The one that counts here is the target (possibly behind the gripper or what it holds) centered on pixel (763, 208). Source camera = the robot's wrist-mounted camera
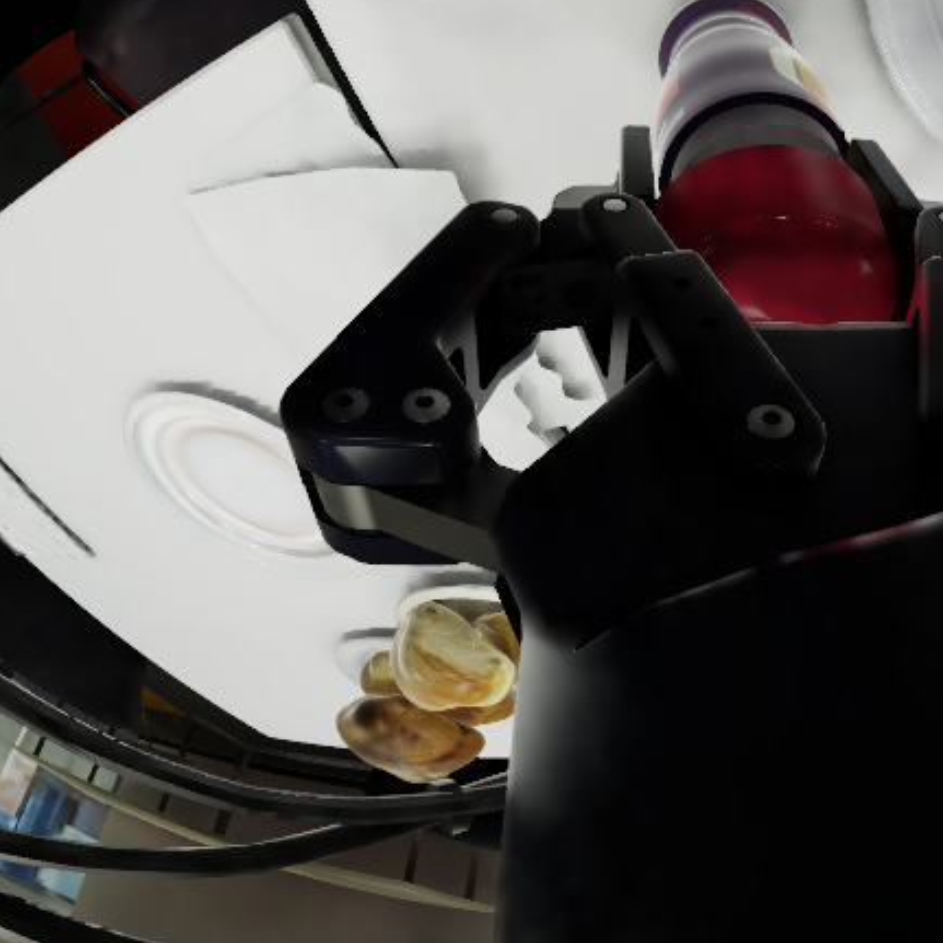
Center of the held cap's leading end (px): (761, 243)
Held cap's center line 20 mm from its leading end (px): (773, 312)
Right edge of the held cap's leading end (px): (877, 216)
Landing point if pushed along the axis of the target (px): (753, 209)
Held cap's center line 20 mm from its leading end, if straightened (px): (773, 301)
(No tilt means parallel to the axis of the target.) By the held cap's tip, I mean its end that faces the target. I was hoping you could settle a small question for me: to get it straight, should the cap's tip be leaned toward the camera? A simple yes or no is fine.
No
